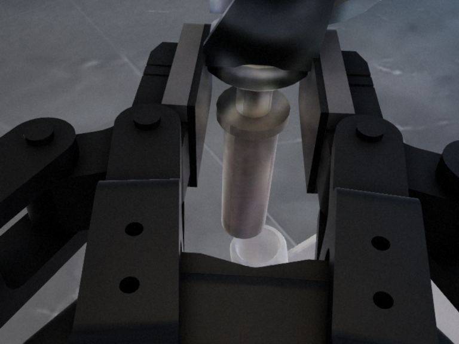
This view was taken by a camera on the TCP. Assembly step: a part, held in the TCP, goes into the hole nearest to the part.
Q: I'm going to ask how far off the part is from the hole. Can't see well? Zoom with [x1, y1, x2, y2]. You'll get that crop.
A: [130, 90, 370, 330]
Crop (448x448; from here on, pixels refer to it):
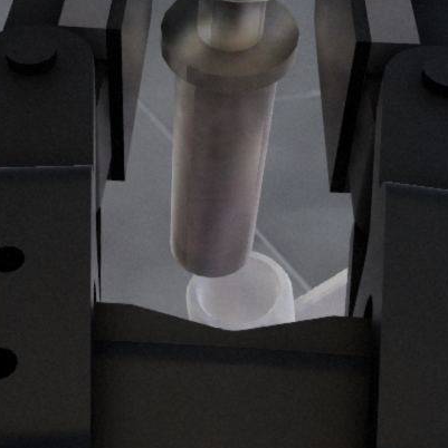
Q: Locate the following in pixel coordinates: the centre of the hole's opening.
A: (238, 288)
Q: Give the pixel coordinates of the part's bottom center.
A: (210, 251)
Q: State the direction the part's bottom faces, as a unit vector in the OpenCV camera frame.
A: [-0.05, 0.65, 0.76]
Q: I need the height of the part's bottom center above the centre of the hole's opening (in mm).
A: 13
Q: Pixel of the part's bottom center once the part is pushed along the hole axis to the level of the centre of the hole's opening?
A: (217, 294)
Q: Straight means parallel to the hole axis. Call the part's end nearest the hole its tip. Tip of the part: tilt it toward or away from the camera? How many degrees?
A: Toward, 5°
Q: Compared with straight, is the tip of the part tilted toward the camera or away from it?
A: The tip is tilted 5° away from the camera.
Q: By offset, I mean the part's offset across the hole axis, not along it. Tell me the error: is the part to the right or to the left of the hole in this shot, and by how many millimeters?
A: To the left, 4 millimeters
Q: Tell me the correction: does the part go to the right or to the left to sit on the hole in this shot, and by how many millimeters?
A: To the right, 4 millimeters
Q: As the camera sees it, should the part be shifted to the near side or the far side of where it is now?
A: the far side
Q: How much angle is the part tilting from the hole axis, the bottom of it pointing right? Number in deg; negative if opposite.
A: -9
